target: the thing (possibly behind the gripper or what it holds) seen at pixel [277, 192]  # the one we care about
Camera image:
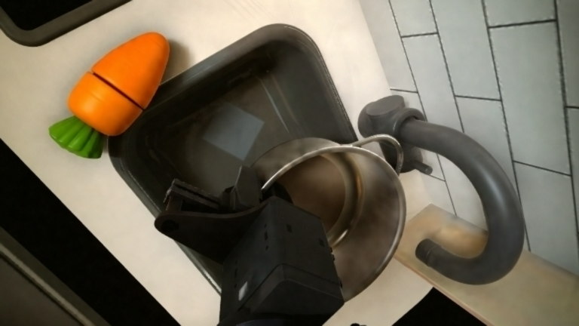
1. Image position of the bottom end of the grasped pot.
(299, 203)
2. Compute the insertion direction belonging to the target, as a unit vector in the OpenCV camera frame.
[-0.40, -0.25, 0.88]
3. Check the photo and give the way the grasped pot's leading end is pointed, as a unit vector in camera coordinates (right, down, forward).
[-0.36, -0.31, 0.88]
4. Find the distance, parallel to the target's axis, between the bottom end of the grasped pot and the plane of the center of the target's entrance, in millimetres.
27 mm
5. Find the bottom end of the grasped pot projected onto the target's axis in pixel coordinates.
(289, 204)
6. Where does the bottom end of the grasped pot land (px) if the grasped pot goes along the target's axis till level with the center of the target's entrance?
(285, 191)
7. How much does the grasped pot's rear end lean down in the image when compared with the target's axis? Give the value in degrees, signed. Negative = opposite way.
3
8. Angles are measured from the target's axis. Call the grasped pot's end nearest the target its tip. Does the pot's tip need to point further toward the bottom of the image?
Yes
